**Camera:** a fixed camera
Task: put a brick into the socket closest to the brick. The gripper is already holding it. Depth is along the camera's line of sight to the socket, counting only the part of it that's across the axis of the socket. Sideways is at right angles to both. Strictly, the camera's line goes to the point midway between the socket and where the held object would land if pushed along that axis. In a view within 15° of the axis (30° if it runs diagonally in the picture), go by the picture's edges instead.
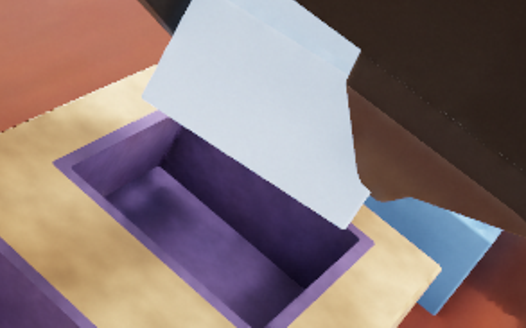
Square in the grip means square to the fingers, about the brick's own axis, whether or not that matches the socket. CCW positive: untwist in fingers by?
-11.7°
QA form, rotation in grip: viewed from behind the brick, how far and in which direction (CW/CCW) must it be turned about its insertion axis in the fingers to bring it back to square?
11.7° CW
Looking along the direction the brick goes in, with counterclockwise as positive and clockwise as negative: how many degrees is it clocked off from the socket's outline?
11.5°
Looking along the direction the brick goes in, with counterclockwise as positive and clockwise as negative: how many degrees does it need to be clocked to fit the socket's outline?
-11.5°
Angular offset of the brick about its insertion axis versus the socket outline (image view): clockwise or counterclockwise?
counterclockwise
